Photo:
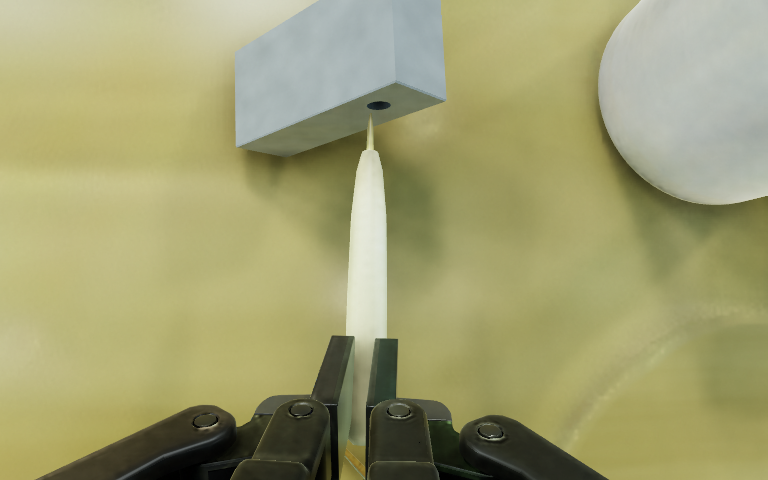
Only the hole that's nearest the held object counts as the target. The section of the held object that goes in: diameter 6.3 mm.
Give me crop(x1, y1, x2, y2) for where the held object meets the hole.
crop(320, 70, 450, 200)
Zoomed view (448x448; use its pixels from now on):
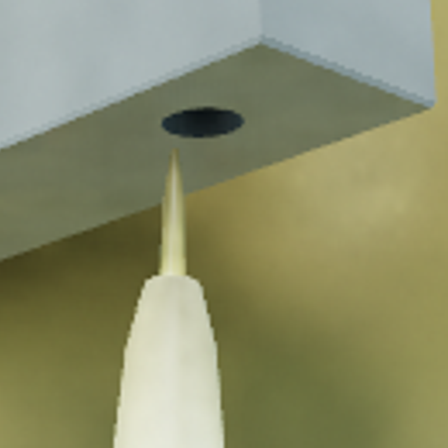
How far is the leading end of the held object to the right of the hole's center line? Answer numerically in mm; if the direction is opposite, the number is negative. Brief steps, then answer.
Leading end at (174, 149), hole at (202, 123)
Gap along the axis ≈ 3.9 mm
Pushed straight in, it lands at (173, 110)
Its miss has a component of 29.0 px to the left
Scale that way ≈ 10.22 px/mm
Offset = 29.0 / 10.22 = 2.8 mm
Answer: -2.8
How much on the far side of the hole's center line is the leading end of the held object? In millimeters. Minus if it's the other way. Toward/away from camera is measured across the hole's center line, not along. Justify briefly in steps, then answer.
Leading end at (174, 149), hole at (202, 123)
Gap along the axis ≈ 3.9 mm
Pushed straight in, it lands at (173, 110)
Its miss has a component of 13.5 px nearer to the camera
Scale that way ≈ 3.67 px/mm
Offset = 13.5 / 3.67 = 3.7 mm
Answer: -3.7
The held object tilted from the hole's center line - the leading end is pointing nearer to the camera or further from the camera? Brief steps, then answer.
If it were straight, the held object would be seen about 70° from end-on
It's seen about 60° from end-on
Its back end leans 70 - 60 = 10° nearer to the camera, so its leading end points further from the camera
Answer: further
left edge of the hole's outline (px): (160, 124)
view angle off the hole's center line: 70 degrees
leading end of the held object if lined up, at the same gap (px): (204, 161)
